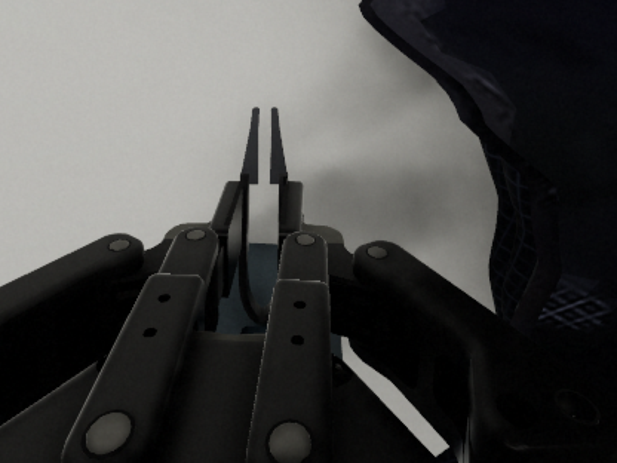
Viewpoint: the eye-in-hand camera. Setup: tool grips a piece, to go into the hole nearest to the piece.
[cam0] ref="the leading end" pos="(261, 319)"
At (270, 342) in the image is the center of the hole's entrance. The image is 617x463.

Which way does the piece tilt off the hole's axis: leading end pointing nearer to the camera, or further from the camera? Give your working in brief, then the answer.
Leading end at (261, 319)
50 mm back along its center line: (264, 182)
If it were straight, that would be at (264, 196)
The difference has a component of 17.8 px further from the camera
At about 1.46 px/mm, that's 17.8 / 1.46 = 12.2 mm
Its tail end leans asin(12.2 / 50) = 14° that way, so its leading end points nearer to the camera
Final answer: nearer
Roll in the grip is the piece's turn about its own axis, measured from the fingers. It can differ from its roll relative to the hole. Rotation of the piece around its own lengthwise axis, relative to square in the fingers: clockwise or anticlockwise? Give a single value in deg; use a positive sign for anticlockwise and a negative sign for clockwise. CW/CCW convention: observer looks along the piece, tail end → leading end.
1
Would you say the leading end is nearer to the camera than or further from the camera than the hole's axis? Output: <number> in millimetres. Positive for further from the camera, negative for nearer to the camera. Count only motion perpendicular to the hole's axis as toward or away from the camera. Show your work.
Leading end at (261, 319), hole at (270, 342)
Gap along the axis ≈ 2.6 mm
Pushed straight in, it lands at (261, 325)
Its miss has a component of 17.5 px further from the camera
Scale that way ≈ 2.33 px/mm
Offset = 17.5 / 2.33 = 7.5 mm
Final answer: 7.5
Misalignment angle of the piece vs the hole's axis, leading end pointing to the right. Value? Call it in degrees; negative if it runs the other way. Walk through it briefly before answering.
Leading end at (261, 319)
50 mm back along its center line: (264, 182)
If it were straight, that would be at (264, 196)
The difference has a component of 0.9 px to the left
At about 2.87 px/mm, that's 0.9 / 2.87 = 0.3 mm
Its tail end leans asin(0.3 / 50) = 0° that way
Final answer: 0
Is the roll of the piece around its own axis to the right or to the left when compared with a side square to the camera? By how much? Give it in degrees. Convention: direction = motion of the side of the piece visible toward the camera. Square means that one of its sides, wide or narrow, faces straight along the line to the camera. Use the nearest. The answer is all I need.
left, 4 deg
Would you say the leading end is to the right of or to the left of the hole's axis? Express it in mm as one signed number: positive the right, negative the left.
-3.3
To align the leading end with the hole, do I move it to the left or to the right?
right
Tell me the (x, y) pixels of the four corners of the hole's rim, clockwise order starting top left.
(241, 325), (303, 329), (302, 361), (235, 357)
